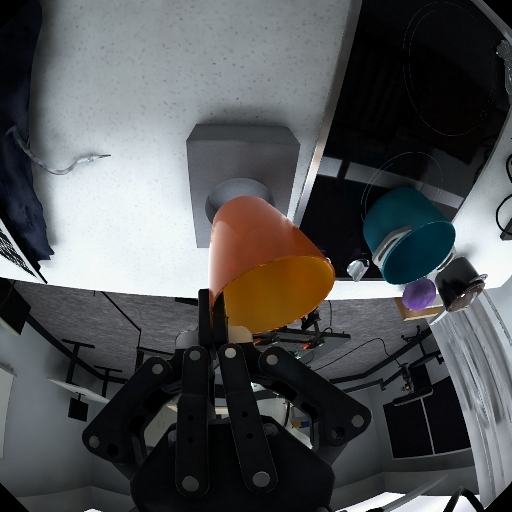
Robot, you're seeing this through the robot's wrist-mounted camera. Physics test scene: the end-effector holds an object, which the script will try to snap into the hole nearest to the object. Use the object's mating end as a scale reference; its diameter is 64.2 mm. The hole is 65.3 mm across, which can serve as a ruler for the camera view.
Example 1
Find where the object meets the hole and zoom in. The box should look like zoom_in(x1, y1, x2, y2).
zoom_in(130, 120, 370, 360)
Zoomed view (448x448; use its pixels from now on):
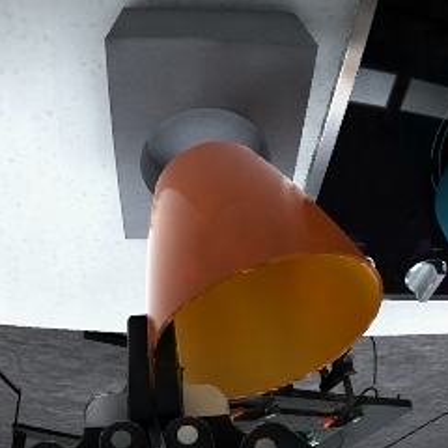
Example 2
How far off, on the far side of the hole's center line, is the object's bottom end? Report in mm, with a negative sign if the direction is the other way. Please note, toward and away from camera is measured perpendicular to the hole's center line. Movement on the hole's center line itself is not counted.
-8
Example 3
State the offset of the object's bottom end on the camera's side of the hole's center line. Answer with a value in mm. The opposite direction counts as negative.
8
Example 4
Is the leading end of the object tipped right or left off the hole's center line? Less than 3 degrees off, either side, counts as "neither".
Left
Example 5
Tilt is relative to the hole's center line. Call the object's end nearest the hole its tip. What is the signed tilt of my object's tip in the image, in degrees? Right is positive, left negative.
-13°
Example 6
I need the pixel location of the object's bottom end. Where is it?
(211, 189)
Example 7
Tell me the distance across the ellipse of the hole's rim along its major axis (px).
131 px
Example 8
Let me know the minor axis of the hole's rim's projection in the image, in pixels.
106 px
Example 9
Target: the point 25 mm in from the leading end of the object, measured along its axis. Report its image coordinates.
(227, 227)
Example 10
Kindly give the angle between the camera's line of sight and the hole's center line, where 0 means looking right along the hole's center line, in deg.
35 degrees
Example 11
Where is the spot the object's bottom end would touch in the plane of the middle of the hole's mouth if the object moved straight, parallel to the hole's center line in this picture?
(209, 152)
